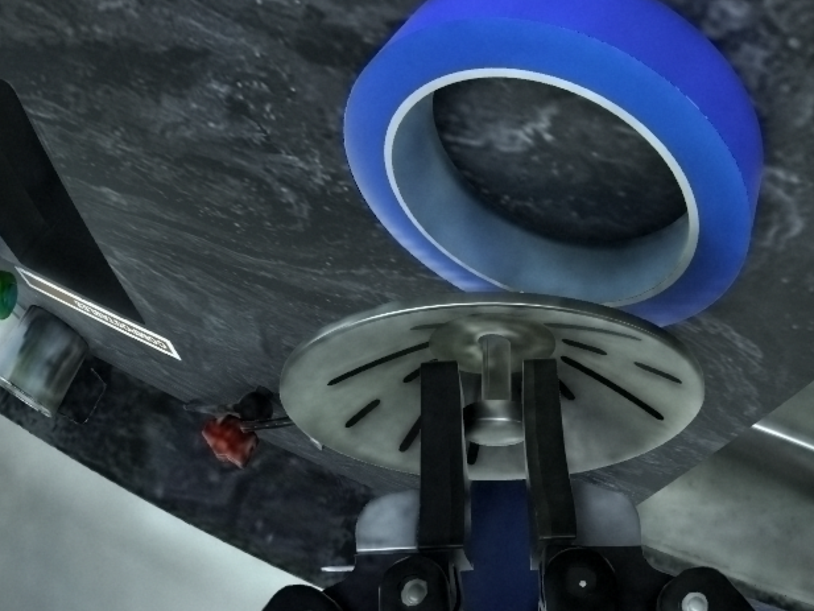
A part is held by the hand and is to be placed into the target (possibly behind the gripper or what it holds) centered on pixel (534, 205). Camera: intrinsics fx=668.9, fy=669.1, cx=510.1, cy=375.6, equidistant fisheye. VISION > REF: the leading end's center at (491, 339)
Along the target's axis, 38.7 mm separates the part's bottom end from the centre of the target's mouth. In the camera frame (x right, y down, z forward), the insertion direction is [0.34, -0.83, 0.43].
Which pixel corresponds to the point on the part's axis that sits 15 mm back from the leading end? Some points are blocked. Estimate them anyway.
(491, 403)
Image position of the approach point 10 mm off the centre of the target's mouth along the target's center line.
(520, 235)
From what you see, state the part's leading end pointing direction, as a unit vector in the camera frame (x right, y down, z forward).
[-0.02, -0.90, 0.44]
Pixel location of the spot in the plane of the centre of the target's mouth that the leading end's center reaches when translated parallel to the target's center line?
(548, 210)
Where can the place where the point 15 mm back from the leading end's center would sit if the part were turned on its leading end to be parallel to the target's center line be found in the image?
(465, 399)
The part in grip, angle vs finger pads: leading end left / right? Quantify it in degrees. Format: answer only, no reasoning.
2° right
